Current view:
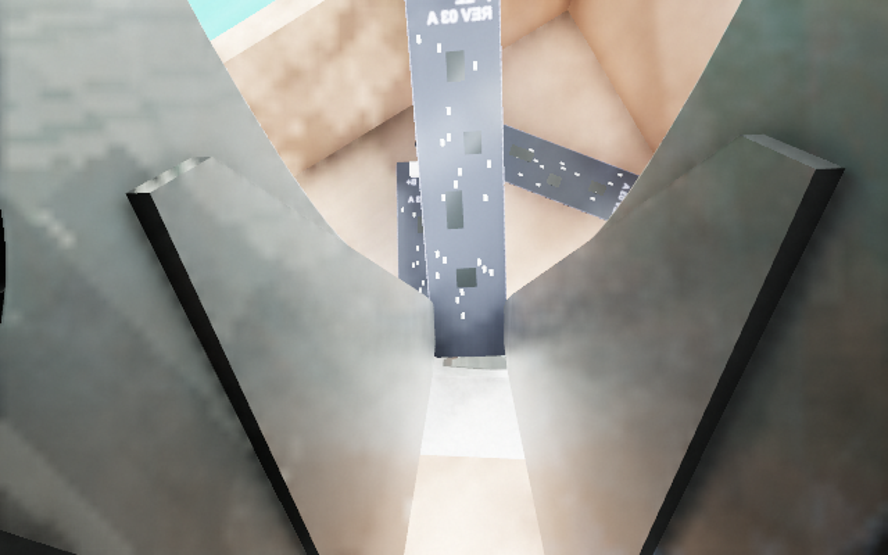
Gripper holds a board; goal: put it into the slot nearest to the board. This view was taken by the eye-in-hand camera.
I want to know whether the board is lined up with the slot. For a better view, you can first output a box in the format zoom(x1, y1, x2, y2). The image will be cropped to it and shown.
zoom(330, 110, 670, 450)
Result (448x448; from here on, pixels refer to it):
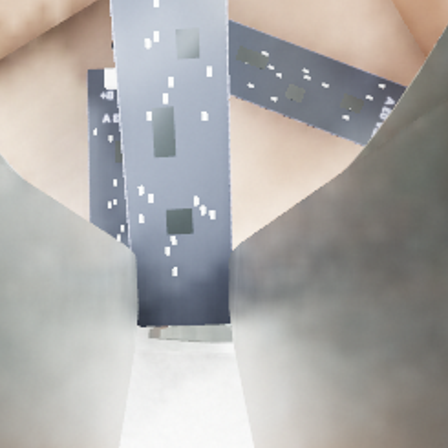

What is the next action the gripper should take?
Swing the board's tail end 4° right and 2° to the near side, pivoting on its leading end. Shift the board 7.0 mm right and 2.0 mm to the far side. Then push it straight in.
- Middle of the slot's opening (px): (219, 333)
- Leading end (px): (185, 324)
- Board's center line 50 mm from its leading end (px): (172, 68)
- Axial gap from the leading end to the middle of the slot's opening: 2.7 mm
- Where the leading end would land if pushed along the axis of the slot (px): (184, 336)
